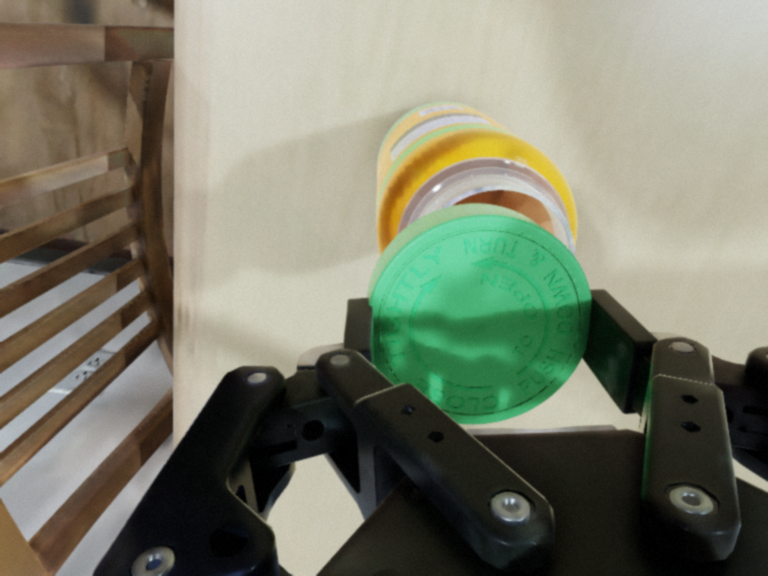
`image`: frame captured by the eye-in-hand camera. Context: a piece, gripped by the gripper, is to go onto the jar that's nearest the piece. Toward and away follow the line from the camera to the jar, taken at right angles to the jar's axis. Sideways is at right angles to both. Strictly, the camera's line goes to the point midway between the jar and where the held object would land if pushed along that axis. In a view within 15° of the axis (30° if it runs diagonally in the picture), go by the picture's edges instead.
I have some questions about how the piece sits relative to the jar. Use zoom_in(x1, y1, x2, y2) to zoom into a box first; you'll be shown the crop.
zoom_in(210, 90, 670, 550)
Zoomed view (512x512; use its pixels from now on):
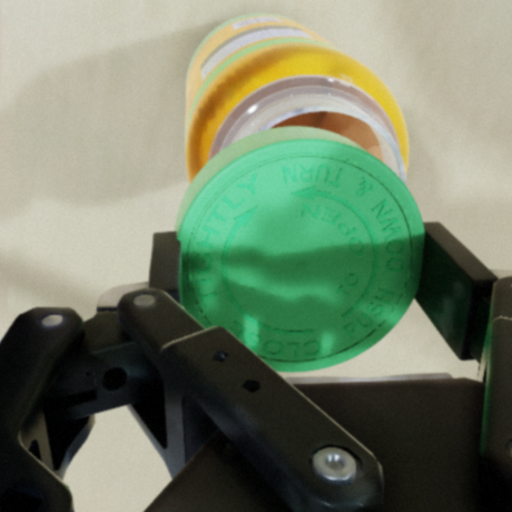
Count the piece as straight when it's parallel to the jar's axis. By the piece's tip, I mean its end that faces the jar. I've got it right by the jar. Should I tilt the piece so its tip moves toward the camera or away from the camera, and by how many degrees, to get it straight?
Tip toward the camera, 6°
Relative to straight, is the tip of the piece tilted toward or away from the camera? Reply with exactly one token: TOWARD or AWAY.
AWAY
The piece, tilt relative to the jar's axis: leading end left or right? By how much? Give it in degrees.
left, 4°
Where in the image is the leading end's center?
x=288, y=240
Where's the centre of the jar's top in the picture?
x=315, y=195
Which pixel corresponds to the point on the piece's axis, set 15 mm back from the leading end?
x=297, y=259
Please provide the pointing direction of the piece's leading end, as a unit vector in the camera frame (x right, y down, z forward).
[-0.02, -0.32, 0.95]
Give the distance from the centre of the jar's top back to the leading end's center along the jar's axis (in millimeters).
25.4 mm
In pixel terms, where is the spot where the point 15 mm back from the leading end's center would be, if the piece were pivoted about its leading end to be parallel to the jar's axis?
x=296, y=265
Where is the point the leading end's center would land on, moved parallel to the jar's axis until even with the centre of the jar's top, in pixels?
x=277, y=206
